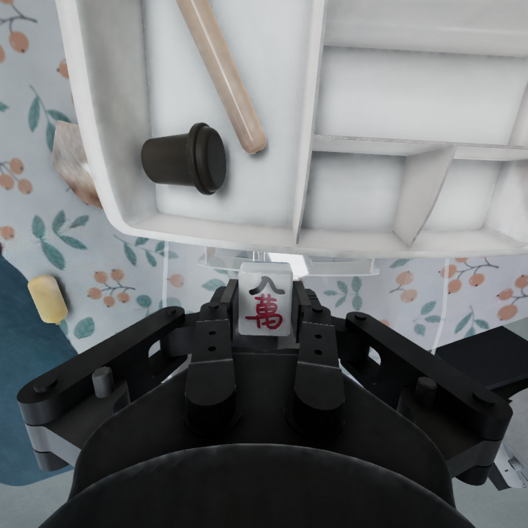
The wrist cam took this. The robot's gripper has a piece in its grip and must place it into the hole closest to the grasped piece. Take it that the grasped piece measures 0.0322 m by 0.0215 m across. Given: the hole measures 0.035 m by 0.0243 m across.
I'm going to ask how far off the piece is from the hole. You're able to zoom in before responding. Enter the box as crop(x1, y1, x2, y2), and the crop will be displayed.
crop(190, 230, 330, 370)
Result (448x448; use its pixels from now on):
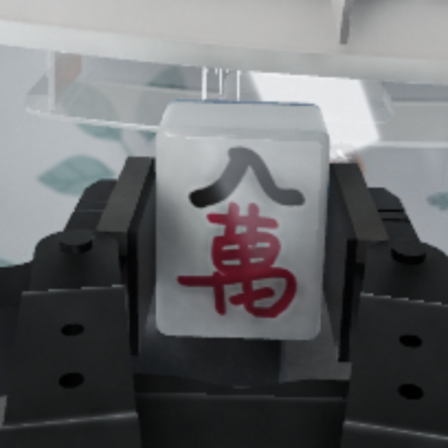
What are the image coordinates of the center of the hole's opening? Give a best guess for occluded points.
(201, 348)
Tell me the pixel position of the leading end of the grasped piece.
(238, 312)
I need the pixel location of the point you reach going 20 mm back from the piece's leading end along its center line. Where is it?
(240, 223)
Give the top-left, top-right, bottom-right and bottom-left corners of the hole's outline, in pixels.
(126, 313), (282, 318), (288, 387), (109, 381)
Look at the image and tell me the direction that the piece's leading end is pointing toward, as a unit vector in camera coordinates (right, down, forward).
[-0.02, 0.96, 0.27]
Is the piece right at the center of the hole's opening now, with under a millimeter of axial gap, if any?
no
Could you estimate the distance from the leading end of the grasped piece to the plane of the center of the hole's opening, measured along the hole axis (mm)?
7.6
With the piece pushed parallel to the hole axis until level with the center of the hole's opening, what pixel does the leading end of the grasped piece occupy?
(237, 344)
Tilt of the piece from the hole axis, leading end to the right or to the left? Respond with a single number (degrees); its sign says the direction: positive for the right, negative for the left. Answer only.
1
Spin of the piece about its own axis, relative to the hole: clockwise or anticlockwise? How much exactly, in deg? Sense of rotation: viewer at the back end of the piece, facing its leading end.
1 degree clockwise
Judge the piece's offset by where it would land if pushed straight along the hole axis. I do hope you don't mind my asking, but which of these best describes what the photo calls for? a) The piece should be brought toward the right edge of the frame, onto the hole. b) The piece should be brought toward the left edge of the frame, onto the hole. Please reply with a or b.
b
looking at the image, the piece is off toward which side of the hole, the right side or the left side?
the right side
